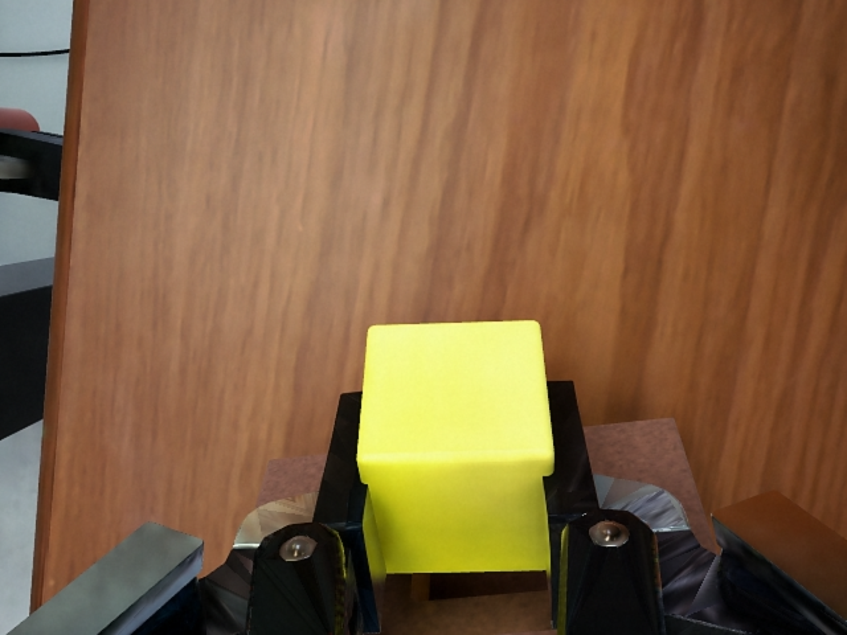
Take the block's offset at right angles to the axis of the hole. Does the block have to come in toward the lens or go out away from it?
out

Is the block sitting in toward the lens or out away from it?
in

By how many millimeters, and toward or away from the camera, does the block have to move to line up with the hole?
5.9 mm away from the camera.

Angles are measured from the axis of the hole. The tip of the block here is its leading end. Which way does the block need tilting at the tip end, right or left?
Right

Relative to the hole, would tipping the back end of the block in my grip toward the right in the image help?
No

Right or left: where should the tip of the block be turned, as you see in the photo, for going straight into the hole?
right

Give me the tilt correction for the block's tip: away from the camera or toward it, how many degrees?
Toward the camera, 11°

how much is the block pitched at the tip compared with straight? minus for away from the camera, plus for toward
-11°

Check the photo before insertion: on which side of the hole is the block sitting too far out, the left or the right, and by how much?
The left, 4.9 mm

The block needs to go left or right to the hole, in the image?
Right

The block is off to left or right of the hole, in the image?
Left
